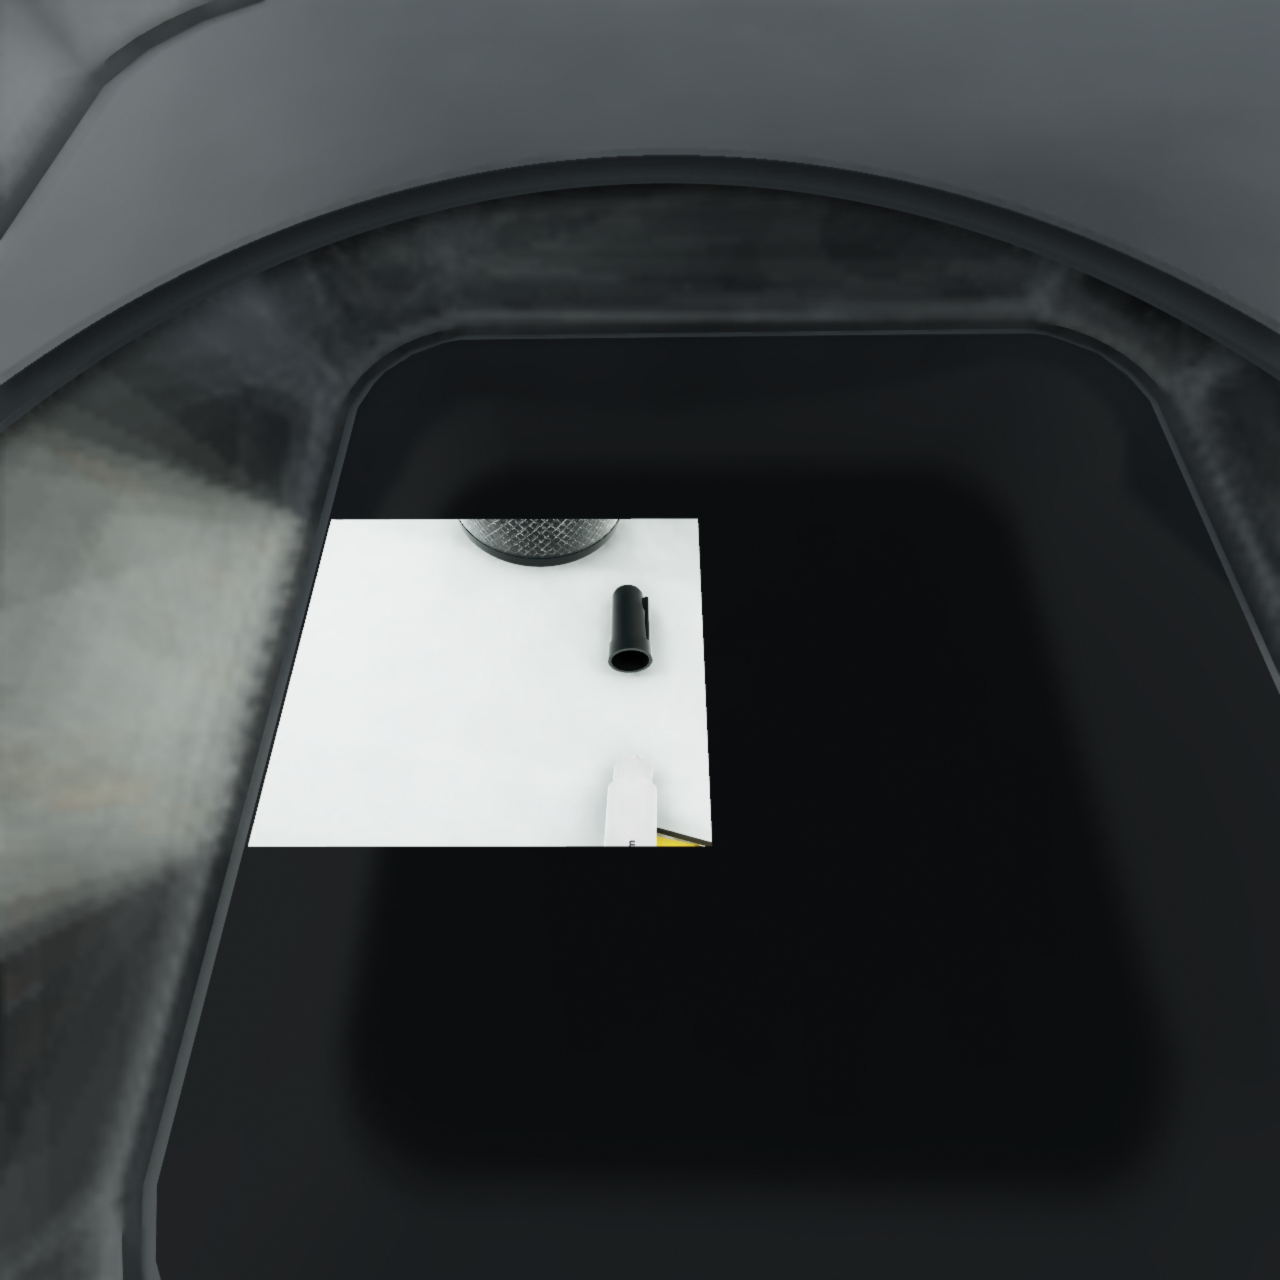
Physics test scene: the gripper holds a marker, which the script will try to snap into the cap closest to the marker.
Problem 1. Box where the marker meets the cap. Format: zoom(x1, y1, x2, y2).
zoom(490, 550, 790, 850)
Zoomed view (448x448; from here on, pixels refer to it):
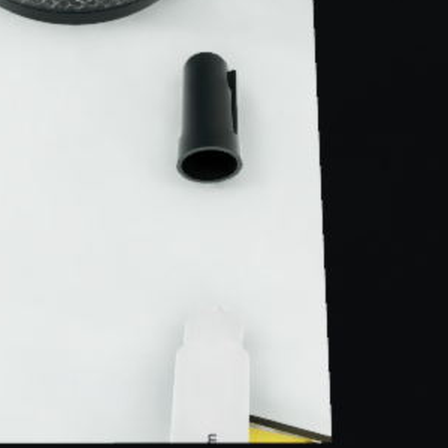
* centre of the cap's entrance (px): (209, 165)
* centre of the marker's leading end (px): (215, 305)
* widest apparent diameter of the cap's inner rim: 56 px
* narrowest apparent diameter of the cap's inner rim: 31 px
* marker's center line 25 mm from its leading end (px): (212, 410)
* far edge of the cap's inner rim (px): (210, 180)
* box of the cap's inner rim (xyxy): [181, 149, 237, 180]
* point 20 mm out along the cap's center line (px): (212, 237)
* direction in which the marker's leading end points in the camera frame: [0.02, -0.68, 0.73]
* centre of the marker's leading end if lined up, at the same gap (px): (215, 296)
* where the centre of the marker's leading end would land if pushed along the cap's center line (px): (210, 176)
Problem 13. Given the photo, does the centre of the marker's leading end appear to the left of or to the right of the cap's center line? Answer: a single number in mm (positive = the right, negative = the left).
0.0
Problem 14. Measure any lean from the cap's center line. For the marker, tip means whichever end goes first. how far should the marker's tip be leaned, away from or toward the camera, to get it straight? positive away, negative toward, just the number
-11°
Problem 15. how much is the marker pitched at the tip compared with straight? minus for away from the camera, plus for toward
-11°
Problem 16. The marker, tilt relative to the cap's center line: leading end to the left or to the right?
right
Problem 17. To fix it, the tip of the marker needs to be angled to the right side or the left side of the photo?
It needs to be angled to the left side.
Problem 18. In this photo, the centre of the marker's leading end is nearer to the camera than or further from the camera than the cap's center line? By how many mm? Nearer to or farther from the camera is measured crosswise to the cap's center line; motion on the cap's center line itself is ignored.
further, 5.1 mm
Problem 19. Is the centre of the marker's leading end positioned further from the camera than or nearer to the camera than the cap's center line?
further
